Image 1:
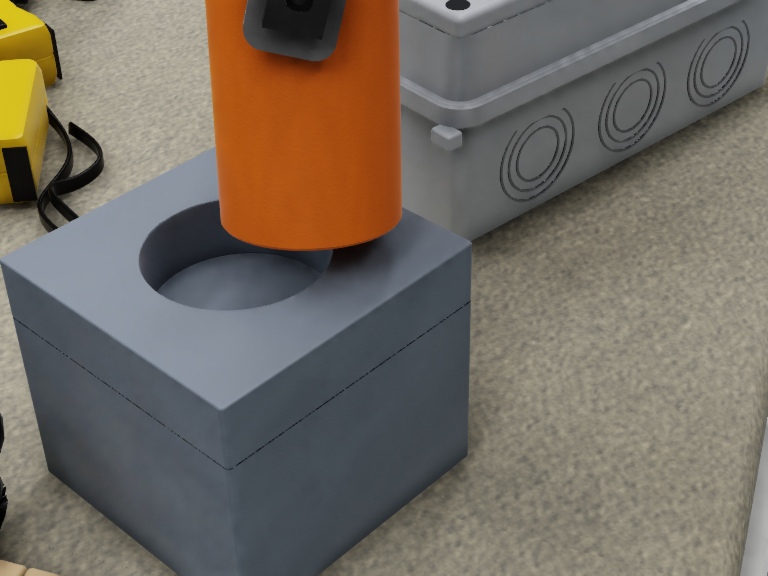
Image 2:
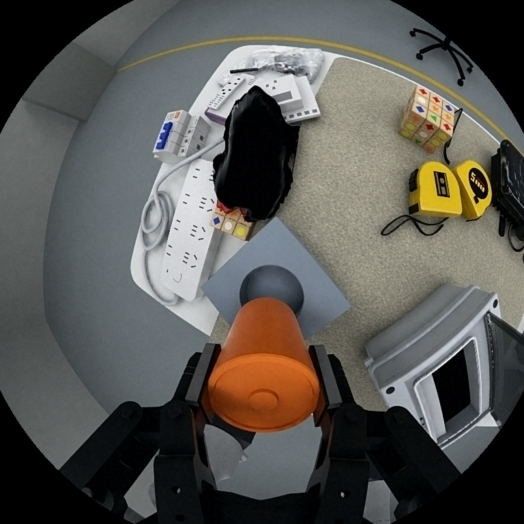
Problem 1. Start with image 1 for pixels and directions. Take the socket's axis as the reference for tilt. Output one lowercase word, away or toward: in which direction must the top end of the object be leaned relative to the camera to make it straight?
toward
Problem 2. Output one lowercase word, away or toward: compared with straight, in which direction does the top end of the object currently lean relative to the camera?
away
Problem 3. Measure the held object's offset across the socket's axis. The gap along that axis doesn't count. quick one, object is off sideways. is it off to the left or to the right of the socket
to the right
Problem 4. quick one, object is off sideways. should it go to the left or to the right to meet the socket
to the left
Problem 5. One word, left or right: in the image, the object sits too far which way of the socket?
right
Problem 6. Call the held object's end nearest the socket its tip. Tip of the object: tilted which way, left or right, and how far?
2° to the left
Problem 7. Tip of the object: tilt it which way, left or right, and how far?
2° to the right
